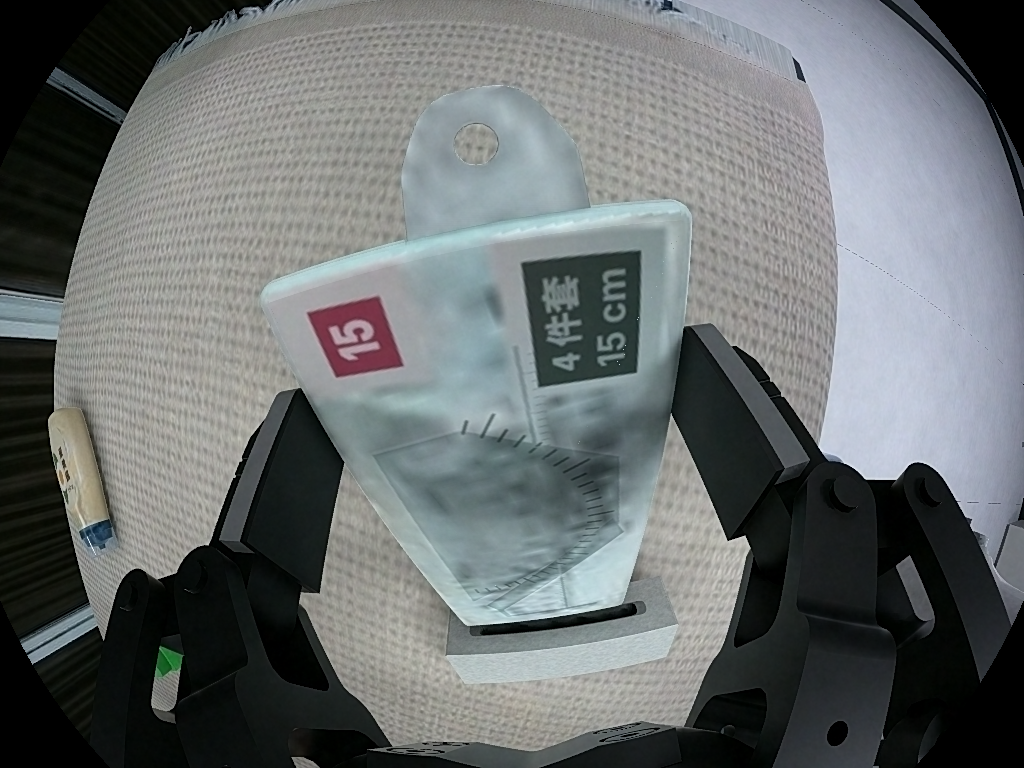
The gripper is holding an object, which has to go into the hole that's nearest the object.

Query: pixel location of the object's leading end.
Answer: x=543, y=613

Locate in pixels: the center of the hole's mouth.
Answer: x=558, y=621

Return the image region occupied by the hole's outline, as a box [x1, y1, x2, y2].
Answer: [478, 602, 638, 635]

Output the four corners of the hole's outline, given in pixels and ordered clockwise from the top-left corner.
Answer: x=479, y=622, x=634, y=602, x=638, y=614, x=478, y=635

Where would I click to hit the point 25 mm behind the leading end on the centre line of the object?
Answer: x=540, y=597

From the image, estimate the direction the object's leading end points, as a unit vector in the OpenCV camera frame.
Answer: [0.12, 0.78, 0.62]

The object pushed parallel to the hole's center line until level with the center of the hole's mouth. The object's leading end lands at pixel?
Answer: x=544, y=618

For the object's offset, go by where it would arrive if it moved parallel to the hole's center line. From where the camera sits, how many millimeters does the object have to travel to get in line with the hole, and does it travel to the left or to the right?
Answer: 6.5 mm, to the right

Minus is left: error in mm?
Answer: -6.5 mm

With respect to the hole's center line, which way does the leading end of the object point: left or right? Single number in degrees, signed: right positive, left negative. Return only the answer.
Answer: -0.1

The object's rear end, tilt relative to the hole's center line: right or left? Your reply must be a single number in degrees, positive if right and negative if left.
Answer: +0.1

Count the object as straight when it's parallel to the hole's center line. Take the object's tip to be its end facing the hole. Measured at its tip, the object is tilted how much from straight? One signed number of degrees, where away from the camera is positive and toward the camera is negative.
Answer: +13.5°

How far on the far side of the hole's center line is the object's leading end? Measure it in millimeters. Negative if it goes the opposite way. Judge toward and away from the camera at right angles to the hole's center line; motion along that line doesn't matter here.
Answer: +3.3

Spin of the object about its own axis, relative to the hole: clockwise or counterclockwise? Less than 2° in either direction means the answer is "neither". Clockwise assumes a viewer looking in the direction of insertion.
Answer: neither
